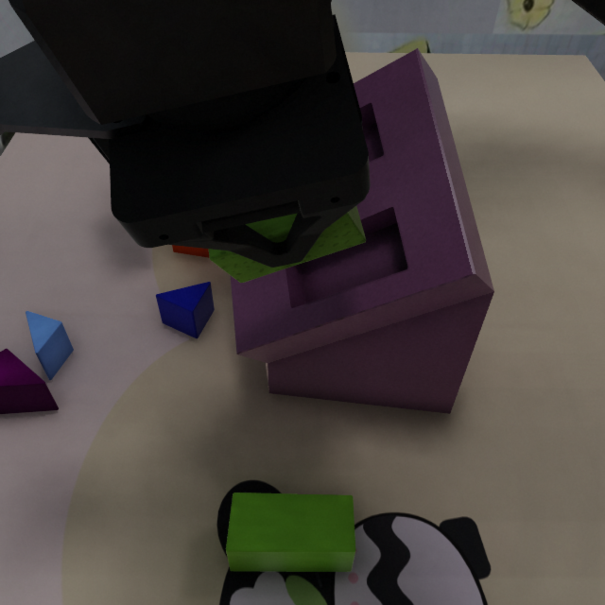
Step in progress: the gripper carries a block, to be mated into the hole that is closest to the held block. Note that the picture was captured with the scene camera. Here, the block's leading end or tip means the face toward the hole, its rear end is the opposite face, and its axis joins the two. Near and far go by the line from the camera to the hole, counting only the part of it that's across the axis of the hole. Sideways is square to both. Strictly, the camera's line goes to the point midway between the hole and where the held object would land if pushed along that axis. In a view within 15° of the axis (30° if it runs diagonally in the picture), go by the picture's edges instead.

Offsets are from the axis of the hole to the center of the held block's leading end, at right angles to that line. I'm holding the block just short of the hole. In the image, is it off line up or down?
down

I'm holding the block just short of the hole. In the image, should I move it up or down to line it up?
up

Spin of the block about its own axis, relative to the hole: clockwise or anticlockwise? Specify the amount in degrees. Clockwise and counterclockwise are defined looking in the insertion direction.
Anticlockwise, 3°

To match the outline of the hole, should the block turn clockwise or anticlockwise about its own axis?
Clockwise

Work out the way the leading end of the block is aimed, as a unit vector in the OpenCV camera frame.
[0.38, 0.33, 0.86]

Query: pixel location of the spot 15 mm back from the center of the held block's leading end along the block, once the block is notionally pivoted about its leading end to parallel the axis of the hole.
(276, 225)

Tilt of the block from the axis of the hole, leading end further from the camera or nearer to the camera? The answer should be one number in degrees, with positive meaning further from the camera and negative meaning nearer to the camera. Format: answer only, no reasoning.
6

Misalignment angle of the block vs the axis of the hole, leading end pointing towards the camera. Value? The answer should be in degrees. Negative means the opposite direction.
-6

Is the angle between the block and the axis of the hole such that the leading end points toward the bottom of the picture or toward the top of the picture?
Down

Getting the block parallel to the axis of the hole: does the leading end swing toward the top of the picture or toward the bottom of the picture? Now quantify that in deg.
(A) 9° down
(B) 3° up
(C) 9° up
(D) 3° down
C

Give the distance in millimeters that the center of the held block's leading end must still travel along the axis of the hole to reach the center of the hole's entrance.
41 mm

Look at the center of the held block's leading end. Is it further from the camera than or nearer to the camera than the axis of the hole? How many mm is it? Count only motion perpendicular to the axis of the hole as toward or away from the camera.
Nearer, 2 mm

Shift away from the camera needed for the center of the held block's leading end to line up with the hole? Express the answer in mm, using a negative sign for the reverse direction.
2

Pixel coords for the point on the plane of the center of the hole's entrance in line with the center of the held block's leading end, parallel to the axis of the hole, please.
(341, 265)

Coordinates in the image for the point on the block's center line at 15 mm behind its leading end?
(282, 222)

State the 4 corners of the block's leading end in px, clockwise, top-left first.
(232, 233), (353, 187), (367, 242), (239, 286)

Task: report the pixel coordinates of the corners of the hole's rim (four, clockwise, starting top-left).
(283, 252), (394, 205), (408, 268), (290, 311)

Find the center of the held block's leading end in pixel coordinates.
(296, 237)

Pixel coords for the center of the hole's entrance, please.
(341, 260)
